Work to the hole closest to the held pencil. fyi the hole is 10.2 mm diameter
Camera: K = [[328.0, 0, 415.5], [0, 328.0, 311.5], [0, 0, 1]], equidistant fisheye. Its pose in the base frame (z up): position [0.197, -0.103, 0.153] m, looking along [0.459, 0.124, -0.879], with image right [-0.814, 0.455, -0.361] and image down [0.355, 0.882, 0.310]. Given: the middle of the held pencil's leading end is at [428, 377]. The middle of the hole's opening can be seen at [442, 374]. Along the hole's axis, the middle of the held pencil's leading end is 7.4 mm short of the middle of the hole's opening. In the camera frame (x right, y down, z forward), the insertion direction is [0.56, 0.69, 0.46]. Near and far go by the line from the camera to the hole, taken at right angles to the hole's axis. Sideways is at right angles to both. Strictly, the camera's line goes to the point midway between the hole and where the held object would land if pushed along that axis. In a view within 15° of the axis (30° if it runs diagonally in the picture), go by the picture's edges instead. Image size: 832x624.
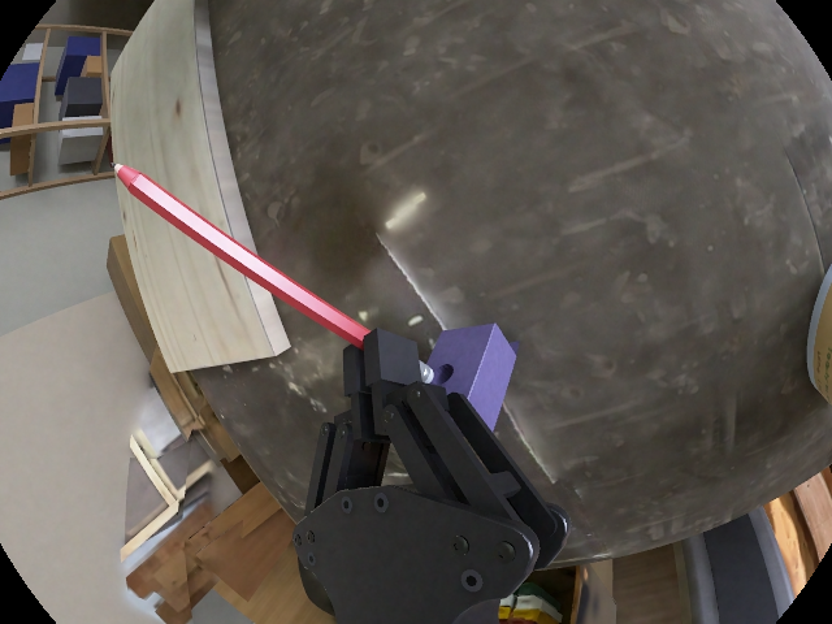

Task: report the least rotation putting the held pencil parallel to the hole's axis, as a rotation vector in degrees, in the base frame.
[9, -4, -8]
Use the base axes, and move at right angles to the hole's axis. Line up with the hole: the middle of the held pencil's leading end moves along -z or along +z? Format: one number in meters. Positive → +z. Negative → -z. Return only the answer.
-0.0066
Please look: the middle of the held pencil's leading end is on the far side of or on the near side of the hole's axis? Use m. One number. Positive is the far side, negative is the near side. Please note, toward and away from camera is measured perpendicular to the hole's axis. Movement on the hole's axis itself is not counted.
-0.0052
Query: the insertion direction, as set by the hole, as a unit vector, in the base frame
[0.00, 0.92, -0.39]
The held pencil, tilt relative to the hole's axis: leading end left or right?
Right
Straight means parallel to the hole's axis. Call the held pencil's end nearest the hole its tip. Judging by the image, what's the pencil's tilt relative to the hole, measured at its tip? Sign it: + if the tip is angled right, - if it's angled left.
13°
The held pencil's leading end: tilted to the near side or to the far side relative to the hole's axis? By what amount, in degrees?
2° to the far side
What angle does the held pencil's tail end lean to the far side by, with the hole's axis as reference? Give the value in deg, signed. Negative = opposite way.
-2
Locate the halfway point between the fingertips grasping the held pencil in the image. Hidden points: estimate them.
[378, 335]
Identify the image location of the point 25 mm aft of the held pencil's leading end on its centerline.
[378, 347]
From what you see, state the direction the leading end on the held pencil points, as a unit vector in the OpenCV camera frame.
[0.70, 0.51, 0.50]
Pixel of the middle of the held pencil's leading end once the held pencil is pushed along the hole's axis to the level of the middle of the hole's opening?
[438, 388]
